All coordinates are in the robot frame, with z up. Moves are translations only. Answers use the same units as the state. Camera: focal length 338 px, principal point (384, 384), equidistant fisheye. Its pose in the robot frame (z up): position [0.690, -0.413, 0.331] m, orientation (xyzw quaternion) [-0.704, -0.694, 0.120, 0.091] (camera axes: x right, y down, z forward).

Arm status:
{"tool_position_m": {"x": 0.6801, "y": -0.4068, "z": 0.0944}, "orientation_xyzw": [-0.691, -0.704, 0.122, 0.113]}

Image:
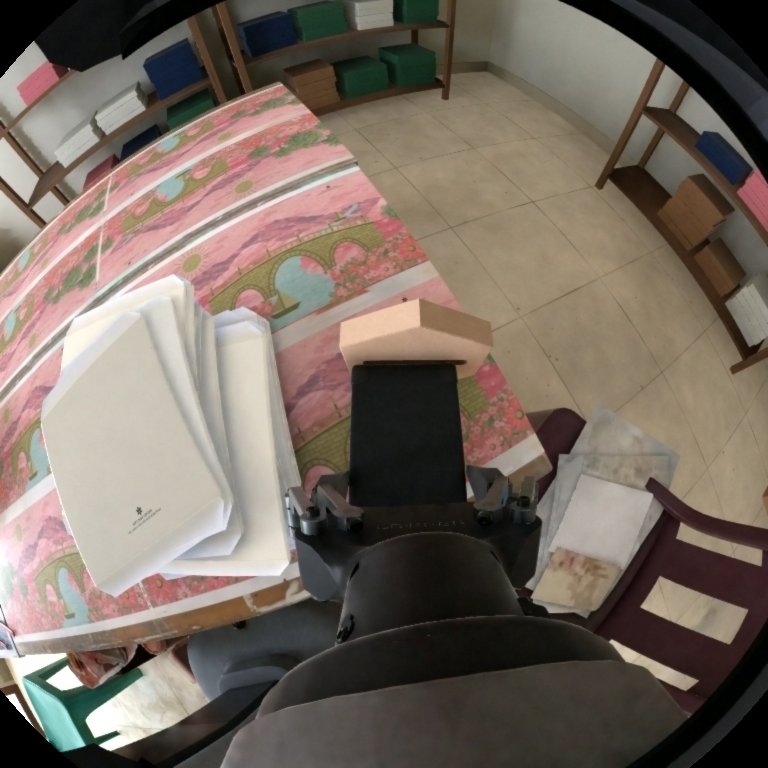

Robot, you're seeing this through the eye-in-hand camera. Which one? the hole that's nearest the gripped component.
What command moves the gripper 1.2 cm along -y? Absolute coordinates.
{"x": 0.6801, "y": -0.4188, "z": 0.0944}
